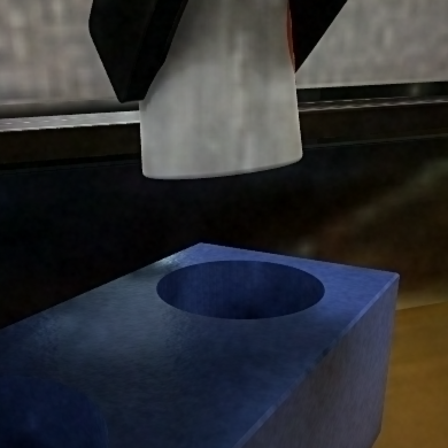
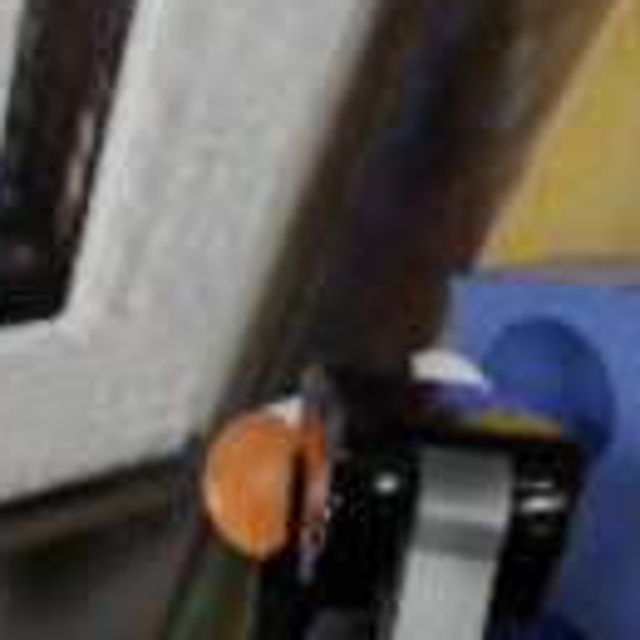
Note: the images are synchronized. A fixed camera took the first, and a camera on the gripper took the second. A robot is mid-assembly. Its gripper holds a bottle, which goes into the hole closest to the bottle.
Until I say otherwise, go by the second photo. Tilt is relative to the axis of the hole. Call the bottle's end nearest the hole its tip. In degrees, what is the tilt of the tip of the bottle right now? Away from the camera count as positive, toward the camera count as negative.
-4°
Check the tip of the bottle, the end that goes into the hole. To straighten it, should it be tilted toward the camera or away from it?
Away from it
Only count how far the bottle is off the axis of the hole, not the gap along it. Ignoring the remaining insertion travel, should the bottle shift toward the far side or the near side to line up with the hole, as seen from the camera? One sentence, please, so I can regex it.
It should shift toward the near side.
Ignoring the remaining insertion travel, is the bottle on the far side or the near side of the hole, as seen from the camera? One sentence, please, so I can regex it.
It is on the far side.
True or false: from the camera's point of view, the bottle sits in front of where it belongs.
False
